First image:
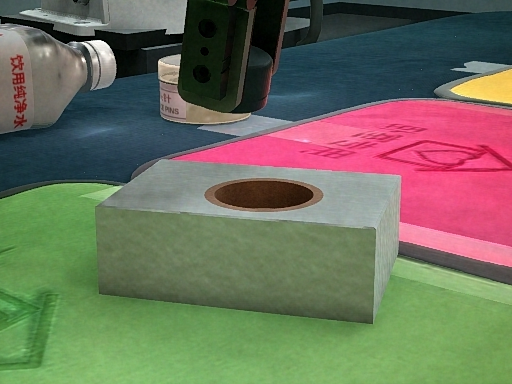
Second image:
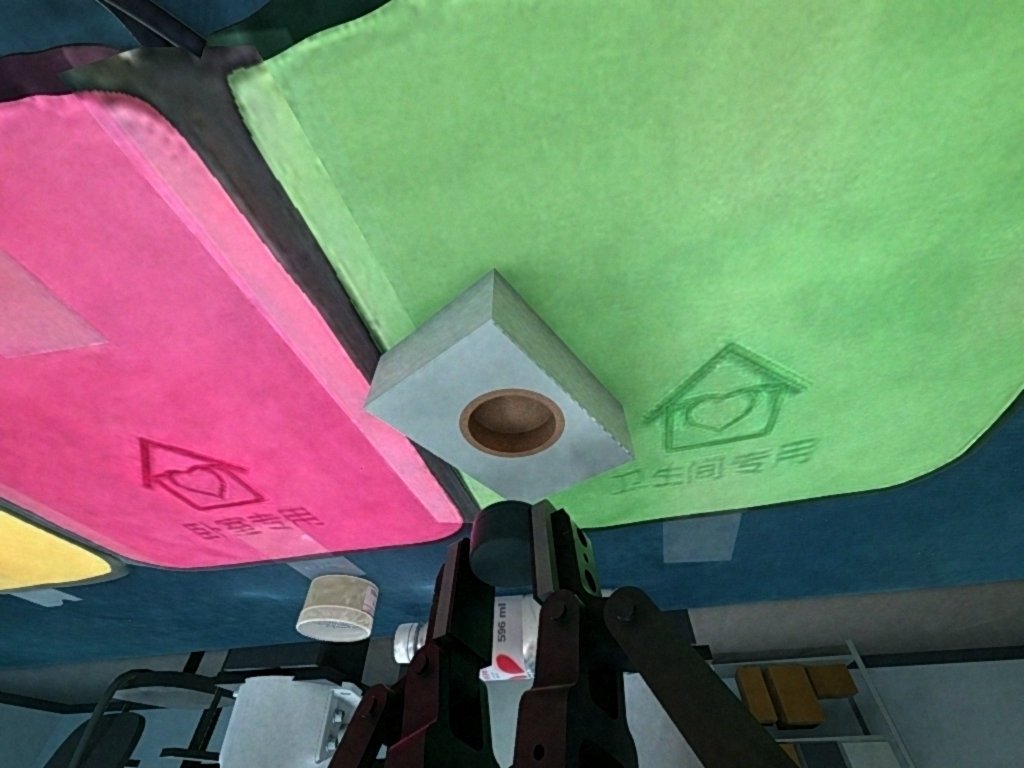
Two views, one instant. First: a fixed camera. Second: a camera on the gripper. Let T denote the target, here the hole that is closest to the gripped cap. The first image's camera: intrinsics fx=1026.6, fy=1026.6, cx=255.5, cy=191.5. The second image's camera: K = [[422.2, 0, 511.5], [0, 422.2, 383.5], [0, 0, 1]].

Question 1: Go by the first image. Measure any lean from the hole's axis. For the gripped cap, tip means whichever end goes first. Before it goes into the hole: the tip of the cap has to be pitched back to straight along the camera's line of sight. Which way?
Toward the lens
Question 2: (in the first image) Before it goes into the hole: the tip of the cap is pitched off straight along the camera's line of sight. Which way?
Away from the lens
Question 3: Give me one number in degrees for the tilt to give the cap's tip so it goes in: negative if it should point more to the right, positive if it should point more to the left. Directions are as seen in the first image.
-8°
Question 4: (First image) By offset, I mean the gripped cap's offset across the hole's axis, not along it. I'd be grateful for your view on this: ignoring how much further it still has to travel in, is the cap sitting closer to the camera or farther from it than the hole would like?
farther
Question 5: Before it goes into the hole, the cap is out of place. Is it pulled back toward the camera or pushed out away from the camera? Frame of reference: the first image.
Pushed out
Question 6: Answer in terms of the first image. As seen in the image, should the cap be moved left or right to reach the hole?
Right
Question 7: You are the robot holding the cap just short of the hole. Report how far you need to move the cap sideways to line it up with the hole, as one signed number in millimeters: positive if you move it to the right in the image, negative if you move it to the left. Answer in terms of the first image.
+13 mm
